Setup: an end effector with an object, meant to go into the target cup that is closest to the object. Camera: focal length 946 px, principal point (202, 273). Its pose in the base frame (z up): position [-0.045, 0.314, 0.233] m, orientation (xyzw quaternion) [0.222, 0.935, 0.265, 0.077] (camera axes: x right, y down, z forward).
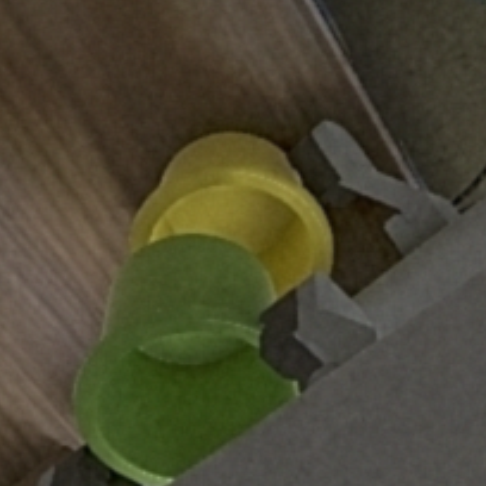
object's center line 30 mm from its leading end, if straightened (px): (186, 380)
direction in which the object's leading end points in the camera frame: [-0.03, -0.58, 0.81]
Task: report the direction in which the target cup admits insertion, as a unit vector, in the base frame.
[0.00, 0.00, -1.00]
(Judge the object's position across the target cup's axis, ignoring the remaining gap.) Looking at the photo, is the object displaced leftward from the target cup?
Yes
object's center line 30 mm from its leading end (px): (195, 387)
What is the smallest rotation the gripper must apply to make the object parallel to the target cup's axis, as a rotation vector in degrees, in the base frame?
[5, 1, 0]
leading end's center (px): (191, 301)
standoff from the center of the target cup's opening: 29.1 mm
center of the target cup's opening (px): (230, 259)
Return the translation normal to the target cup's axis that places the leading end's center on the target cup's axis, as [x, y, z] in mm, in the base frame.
[-5.7, 9.3, 0.0]
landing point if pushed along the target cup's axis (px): (195, 240)
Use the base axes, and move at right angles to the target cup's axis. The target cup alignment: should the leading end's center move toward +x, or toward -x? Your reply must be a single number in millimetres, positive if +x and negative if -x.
-5.7
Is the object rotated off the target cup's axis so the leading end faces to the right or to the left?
left
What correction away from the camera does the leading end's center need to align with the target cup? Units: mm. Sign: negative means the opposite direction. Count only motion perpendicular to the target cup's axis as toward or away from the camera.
5.5
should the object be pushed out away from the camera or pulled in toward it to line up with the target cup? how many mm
pushed out away from the camera, 5.5 mm
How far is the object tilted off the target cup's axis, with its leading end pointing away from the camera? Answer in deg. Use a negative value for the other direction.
-3
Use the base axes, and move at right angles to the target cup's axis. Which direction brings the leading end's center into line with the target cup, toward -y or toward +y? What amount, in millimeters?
+y, 9.3 mm
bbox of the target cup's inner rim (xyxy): [147, 185, 313, 327]
